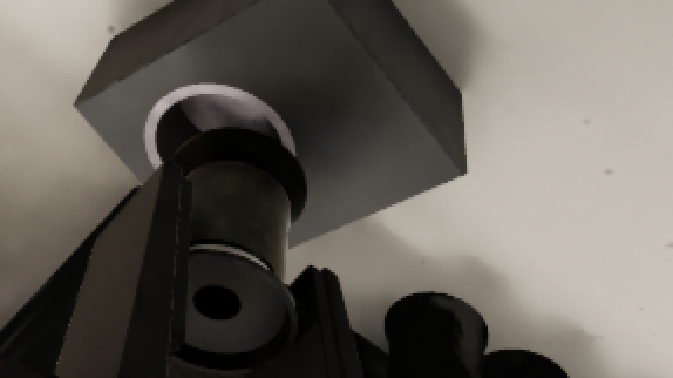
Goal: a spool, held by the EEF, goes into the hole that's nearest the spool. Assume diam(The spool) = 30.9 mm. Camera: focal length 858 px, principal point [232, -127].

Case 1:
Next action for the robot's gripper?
Swing the spool's tail end 3.9° left, pivoting on its leading end. Shift the spool 6 mm left and 5 mm to the far side. Then slide it straight in.
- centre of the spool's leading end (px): [237, 183]
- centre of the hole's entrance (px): [218, 148]
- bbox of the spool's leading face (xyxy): [168, 127, 307, 236]
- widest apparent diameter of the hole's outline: 133 px
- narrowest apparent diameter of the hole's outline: 102 px
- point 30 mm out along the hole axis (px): [188, 245]
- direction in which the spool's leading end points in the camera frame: [0.13, -0.40, 0.91]
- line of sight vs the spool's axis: 43.9°

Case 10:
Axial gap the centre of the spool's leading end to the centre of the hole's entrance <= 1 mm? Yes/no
no
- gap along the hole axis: 14 mm
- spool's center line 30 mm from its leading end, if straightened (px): [207, 295]
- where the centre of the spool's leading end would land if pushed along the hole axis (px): [248, 141]
